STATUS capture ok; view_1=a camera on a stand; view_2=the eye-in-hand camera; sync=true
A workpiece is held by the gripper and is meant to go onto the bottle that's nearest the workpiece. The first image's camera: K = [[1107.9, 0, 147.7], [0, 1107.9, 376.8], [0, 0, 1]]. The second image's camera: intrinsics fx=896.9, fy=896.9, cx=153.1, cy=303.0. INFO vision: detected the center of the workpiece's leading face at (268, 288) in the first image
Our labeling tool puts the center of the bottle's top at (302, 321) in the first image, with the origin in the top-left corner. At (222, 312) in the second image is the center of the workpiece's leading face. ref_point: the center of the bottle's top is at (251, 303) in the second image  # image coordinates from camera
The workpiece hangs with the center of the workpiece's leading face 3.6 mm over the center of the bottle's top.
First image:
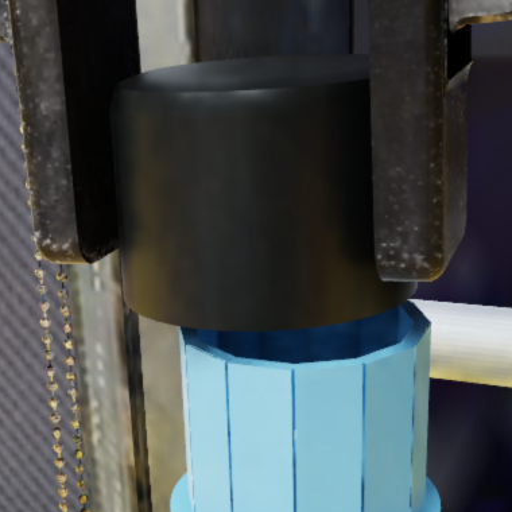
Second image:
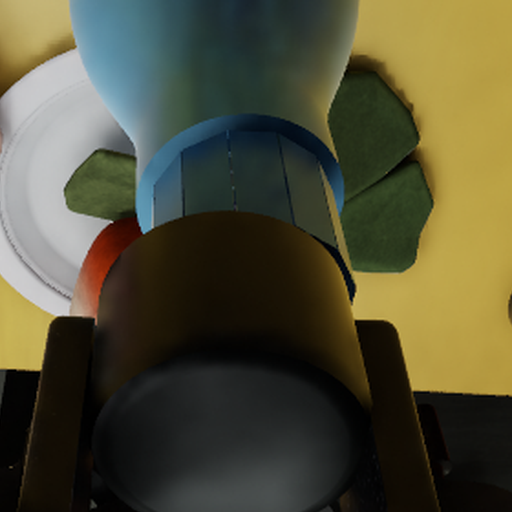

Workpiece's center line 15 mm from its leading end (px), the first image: (263, 172)
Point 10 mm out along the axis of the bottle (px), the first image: (301, 245)
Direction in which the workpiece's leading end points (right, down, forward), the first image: [0.07, 0.94, 0.33]
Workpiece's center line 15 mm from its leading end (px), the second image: (224, 382)
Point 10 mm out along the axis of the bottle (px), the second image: (257, 349)
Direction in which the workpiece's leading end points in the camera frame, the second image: [0.04, -0.63, 0.77]
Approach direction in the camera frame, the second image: [0.01, -0.67, 0.74]
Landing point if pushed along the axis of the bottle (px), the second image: (220, 296)
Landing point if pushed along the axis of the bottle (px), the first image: (269, 314)
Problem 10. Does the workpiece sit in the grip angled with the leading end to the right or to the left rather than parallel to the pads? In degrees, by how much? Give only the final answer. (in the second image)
0°
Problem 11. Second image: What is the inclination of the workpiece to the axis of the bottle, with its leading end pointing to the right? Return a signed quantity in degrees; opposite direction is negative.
+1
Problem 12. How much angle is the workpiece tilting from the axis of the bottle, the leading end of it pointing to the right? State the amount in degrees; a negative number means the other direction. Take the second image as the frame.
+1
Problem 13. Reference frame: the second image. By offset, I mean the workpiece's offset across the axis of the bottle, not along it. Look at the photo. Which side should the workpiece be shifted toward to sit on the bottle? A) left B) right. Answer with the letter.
B
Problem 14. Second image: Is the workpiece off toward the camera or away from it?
toward
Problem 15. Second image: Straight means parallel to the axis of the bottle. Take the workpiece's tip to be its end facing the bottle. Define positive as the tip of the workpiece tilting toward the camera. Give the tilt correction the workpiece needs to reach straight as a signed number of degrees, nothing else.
3
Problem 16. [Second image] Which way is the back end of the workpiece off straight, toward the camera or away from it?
Toward the camera, by 3°.
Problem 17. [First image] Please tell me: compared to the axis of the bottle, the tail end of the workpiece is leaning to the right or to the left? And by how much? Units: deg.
Left, 1°
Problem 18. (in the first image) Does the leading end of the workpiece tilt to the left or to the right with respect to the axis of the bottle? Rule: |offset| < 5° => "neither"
neither
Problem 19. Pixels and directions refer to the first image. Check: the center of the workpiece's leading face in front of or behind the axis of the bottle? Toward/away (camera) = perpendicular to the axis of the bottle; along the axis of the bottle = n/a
Behind
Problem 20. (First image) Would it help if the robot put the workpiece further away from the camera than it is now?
No
